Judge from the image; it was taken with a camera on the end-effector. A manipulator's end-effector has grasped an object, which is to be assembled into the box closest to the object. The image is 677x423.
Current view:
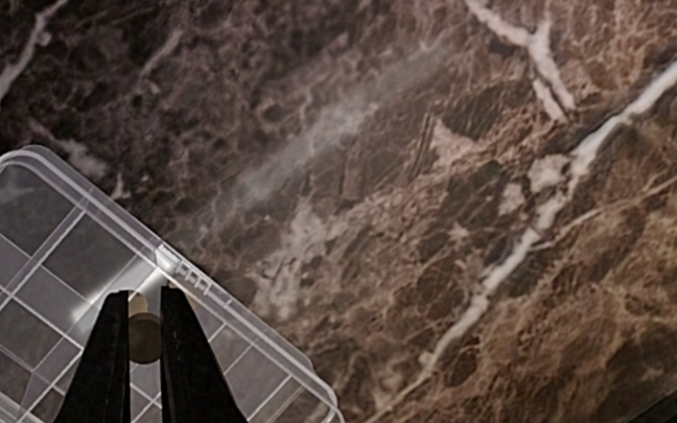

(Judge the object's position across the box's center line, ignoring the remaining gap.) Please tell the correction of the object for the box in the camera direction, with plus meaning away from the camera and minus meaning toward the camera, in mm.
+6.2 mm

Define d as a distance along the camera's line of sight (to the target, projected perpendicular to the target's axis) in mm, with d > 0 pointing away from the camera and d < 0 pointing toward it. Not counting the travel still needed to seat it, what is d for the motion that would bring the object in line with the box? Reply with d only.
6.2

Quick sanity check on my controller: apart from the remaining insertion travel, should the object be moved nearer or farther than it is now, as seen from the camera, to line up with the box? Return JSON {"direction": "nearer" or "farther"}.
{"direction": "farther"}

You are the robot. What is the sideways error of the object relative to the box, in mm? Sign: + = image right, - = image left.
-2.9 mm

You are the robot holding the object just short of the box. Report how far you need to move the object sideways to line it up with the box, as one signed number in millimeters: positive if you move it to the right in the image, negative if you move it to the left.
+2.9 mm

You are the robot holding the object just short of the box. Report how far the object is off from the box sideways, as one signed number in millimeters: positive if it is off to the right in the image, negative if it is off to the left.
-2.9 mm
